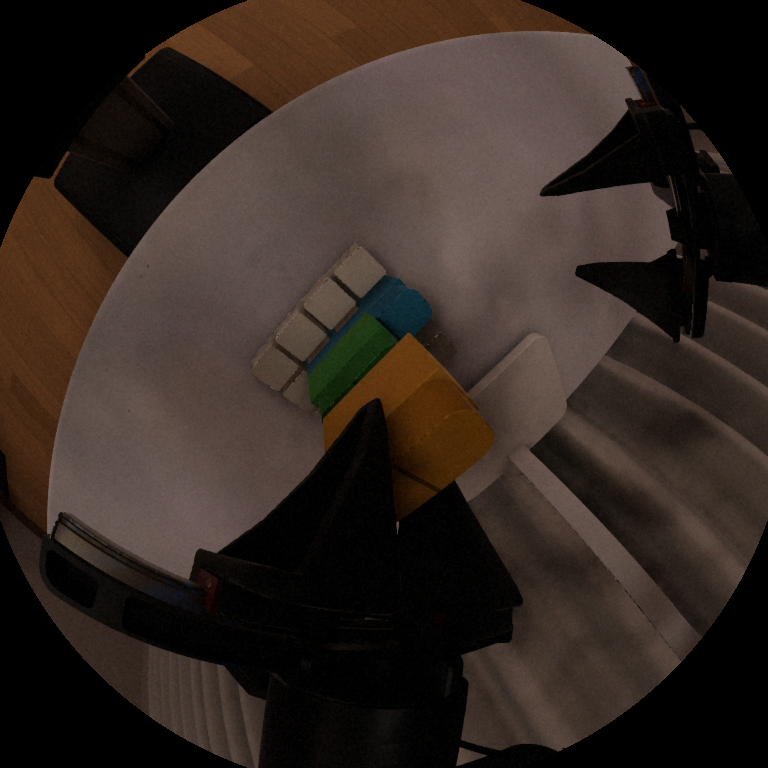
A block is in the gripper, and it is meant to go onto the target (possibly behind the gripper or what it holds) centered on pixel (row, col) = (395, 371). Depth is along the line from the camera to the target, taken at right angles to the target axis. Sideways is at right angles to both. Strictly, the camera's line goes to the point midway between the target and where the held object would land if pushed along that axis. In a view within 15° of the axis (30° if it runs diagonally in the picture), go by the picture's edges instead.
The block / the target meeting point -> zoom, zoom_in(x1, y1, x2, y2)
zoom_in(240, 250, 520, 530)
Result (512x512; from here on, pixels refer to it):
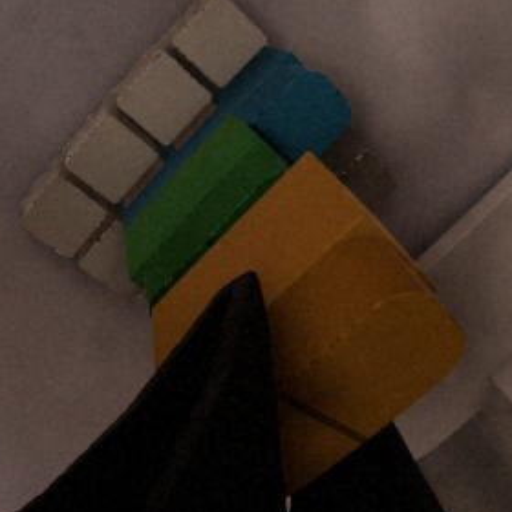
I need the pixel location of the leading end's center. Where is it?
[263, 263]
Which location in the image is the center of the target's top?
[240, 266]
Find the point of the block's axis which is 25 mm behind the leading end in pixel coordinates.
[284, 318]
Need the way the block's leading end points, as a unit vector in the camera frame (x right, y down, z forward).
[-0.20, -0.48, 0.85]
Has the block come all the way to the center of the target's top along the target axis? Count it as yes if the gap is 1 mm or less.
No
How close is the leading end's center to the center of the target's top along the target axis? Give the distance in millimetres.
7 mm
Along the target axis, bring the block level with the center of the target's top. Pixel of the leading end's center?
[256, 252]
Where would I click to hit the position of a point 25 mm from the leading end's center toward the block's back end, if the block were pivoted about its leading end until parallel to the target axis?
[294, 313]
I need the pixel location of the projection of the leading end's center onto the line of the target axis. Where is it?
[246, 278]
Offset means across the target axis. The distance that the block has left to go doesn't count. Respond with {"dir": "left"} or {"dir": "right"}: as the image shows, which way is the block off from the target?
{"dir": "right"}
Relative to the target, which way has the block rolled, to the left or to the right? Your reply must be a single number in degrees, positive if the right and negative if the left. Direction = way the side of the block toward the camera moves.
-1
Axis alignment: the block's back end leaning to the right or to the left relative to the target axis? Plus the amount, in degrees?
6° left
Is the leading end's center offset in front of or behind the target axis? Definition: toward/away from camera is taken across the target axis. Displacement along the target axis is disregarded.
In front
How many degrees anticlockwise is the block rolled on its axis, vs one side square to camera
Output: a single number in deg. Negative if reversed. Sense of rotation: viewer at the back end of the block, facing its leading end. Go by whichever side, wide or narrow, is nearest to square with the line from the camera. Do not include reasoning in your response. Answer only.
26
